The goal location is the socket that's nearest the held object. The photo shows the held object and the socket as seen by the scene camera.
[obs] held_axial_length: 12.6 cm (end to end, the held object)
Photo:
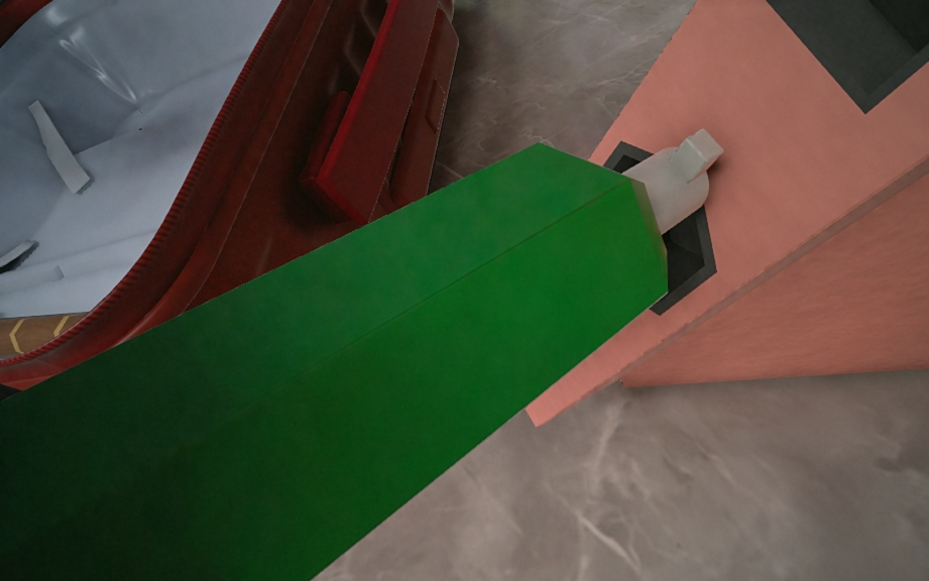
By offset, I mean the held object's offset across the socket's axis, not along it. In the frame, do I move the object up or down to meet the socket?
down
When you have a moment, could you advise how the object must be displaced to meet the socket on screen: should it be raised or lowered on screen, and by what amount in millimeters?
Lowered, 6.6 mm
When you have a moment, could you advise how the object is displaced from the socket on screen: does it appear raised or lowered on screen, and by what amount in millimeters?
Raised, 6.6 mm
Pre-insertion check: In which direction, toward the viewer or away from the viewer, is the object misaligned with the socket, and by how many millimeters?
Toward the viewer, 17.6 mm
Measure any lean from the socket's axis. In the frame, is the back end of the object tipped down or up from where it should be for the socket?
down
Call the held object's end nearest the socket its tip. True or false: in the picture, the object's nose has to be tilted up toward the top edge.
False
